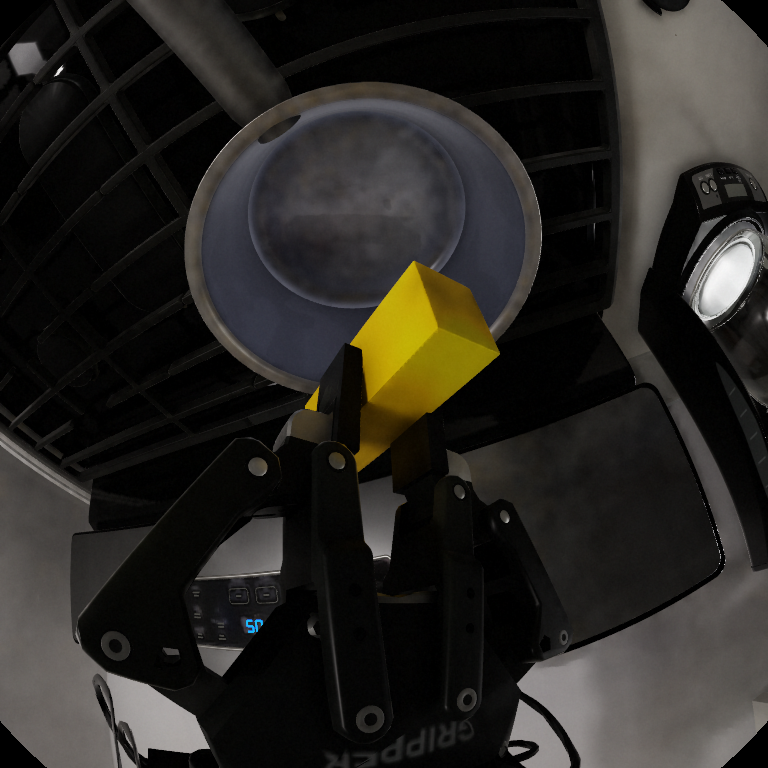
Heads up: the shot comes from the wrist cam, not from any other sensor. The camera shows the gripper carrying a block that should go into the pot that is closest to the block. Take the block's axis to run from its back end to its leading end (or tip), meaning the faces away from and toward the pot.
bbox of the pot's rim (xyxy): [192, 92, 531, 393]
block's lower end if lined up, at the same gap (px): (378, 323)
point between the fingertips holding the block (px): (379, 379)
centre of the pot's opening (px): (368, 275)

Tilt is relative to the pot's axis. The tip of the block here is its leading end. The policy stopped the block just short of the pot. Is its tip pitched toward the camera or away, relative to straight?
Its tip is pitched toward the camera.

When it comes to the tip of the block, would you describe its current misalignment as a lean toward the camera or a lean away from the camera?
Toward
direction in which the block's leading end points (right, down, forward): [-0.14, -0.80, 0.58]
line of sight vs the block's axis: 49°

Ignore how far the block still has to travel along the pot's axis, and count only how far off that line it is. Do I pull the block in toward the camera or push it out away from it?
Pull it in toward the camera, 14.3 mm.

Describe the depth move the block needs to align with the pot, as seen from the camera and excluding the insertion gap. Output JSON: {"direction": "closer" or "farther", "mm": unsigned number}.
{"direction": "closer", "mm": 14.3}
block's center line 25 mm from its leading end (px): (384, 411)
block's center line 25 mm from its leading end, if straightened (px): (384, 407)
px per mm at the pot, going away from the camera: 2.0
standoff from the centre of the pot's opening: 33.5 mm
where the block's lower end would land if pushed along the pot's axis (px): (366, 303)
